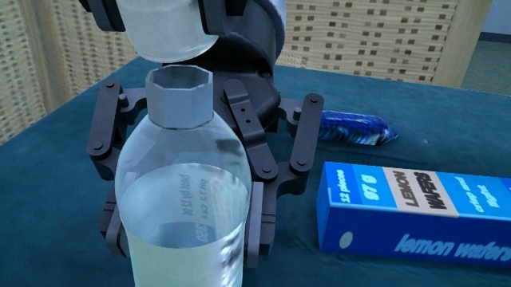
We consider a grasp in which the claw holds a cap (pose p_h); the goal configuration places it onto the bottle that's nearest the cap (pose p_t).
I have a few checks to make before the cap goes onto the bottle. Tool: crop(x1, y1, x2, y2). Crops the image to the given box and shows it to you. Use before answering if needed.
crop(100, 0, 230, 130)
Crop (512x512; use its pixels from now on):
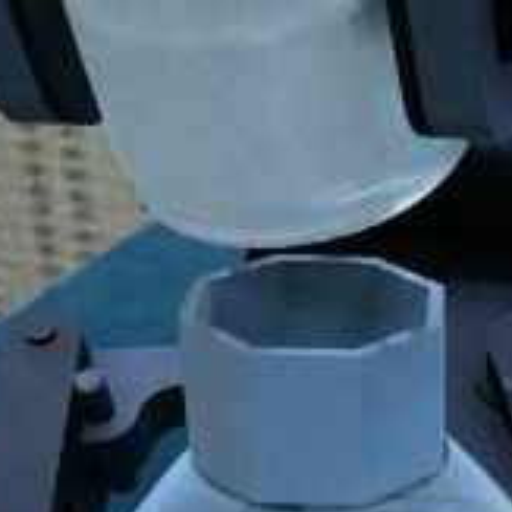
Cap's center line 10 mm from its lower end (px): (275, 41)
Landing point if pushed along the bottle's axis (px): (313, 302)
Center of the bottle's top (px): (315, 301)
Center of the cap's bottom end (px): (305, 145)
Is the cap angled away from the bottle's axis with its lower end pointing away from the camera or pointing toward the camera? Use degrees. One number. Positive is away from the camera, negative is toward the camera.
+14.9
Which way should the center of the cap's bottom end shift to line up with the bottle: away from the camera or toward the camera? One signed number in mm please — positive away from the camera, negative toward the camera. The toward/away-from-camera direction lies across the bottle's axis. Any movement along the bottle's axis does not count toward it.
+0.2
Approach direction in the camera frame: [-0.06, 0.84, 0.54]
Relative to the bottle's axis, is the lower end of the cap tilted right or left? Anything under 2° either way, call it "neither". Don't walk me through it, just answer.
Right
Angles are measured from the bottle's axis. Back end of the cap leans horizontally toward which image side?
Left
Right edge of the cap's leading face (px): (472, 116)
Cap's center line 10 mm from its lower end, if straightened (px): (298, 28)
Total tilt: 18.7°
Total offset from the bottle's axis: 0.2 mm
